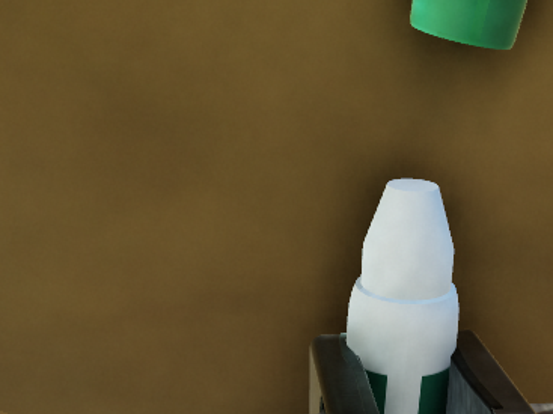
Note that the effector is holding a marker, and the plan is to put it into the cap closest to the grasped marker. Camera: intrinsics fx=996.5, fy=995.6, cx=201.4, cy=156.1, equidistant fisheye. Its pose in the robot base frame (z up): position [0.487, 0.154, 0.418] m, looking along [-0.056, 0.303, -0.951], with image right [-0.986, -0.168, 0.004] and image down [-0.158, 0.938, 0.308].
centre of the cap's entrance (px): (461, 35)
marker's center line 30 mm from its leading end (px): (399, 362)
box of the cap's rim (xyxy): [414, 23, 507, 48]
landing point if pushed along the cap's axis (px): (448, 34)
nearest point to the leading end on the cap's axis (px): (426, 183)

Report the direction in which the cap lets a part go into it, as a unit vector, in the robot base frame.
[0.00, -1.00, 0.00]

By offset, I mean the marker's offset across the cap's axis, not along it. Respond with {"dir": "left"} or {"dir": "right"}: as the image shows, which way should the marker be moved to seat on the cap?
{"dir": "right"}

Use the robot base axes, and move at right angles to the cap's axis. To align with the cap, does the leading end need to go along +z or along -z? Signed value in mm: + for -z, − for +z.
2.0

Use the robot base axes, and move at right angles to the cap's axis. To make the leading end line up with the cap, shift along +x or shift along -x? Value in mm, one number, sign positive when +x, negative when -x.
-2.6

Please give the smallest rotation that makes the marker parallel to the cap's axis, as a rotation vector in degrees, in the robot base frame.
[-5, 0, -9]

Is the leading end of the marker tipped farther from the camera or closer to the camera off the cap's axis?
farther

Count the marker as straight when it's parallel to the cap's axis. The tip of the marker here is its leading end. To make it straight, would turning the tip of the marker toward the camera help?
Yes

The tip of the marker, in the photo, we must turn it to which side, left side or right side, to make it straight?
right
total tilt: 10 degrees
